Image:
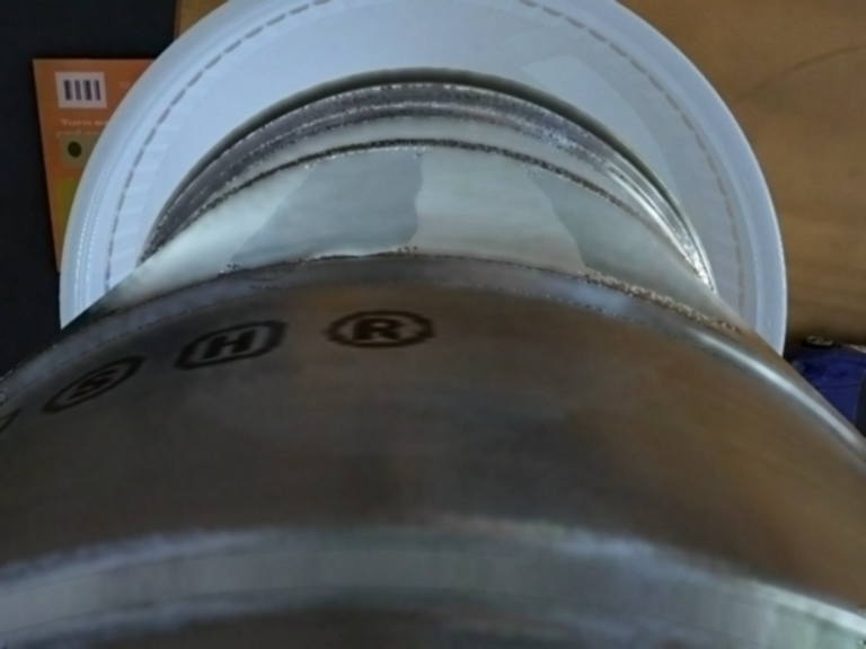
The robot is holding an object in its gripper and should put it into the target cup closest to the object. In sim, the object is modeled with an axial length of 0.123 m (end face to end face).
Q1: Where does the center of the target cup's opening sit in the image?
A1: (422, 337)
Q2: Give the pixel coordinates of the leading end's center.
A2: (422, 376)
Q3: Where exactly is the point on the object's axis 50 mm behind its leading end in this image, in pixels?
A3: (415, 530)
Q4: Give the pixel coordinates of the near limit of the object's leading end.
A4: (444, 67)
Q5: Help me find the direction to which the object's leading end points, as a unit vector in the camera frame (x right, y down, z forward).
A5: [0.01, -0.27, 0.96]
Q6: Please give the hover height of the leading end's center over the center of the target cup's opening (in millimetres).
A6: 1.3 mm
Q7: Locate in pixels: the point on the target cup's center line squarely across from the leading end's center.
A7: (421, 339)
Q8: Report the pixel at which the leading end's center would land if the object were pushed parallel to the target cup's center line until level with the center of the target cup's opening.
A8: (423, 374)
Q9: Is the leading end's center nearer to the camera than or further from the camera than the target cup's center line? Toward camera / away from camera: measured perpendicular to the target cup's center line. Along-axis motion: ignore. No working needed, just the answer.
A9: Further
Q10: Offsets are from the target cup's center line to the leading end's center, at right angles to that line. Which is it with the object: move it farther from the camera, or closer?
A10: Move it closer to the camera, 6.2 mm.
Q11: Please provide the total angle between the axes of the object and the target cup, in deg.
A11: 0°
